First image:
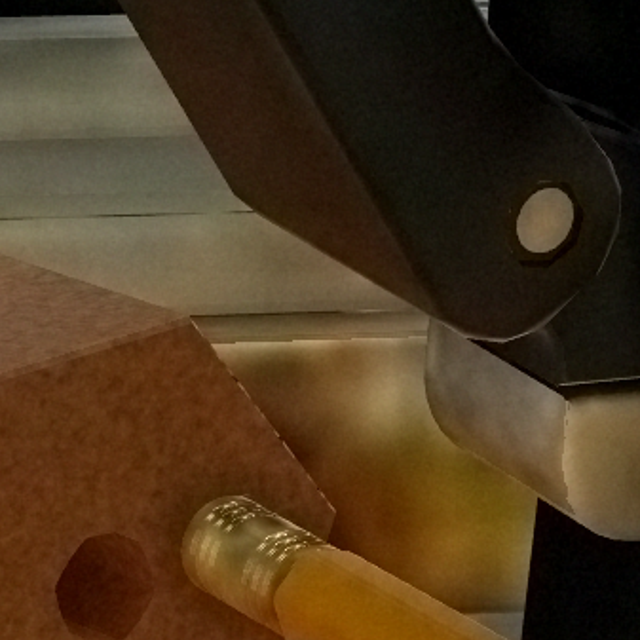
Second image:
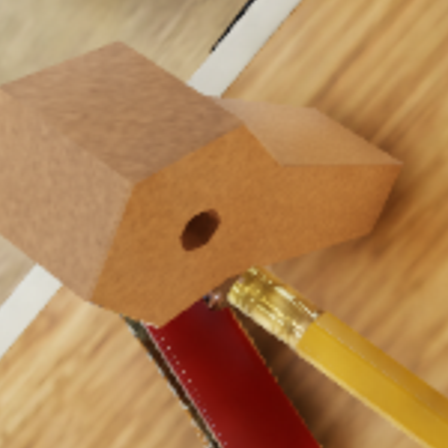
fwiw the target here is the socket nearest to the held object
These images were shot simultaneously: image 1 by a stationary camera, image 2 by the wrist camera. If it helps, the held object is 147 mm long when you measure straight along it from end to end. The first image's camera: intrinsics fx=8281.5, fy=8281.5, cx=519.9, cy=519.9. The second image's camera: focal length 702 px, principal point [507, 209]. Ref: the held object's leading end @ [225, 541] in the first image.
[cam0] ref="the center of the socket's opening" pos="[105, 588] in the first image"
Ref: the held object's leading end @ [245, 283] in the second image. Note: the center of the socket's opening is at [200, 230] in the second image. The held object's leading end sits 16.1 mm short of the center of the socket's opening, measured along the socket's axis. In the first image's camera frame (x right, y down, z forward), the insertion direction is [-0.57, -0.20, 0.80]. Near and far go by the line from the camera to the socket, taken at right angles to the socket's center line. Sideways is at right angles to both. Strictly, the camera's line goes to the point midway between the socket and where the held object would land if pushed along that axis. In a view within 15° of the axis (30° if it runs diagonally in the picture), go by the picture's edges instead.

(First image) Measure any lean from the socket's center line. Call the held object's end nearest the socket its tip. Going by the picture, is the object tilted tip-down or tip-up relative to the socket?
tip-up
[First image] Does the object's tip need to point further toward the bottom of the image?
Yes
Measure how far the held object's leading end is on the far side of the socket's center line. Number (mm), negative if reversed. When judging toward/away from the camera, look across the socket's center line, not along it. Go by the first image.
-3
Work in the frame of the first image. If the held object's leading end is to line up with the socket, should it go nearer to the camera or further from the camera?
Further
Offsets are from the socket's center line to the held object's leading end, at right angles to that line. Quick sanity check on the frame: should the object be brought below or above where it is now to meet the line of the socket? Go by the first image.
Below
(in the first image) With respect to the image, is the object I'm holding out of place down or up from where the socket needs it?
up
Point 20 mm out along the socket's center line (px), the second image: [288, 293]
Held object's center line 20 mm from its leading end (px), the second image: [346, 357]
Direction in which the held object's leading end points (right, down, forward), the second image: [-0.82, -0.55, 0.15]
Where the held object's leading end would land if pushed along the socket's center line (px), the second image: [171, 229]
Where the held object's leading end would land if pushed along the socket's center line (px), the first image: [105, 497]
